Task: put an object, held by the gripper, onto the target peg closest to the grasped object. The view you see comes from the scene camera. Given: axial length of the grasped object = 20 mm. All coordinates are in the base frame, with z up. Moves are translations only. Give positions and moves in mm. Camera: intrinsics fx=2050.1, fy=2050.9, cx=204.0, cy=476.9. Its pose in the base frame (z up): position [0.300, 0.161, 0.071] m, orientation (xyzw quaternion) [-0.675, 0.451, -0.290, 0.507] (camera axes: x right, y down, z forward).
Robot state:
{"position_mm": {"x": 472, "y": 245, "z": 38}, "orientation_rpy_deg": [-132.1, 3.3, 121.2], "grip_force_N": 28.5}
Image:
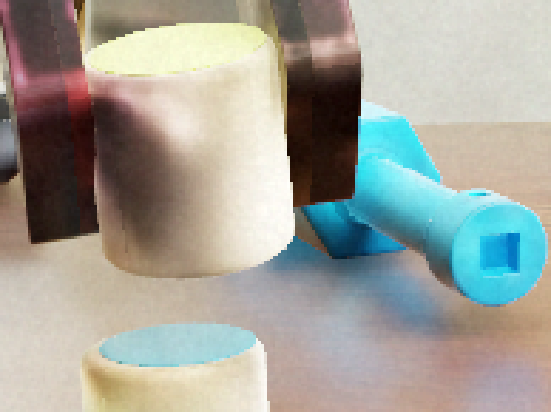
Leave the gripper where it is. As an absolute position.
{"x": 472, "y": 245, "z": 38}
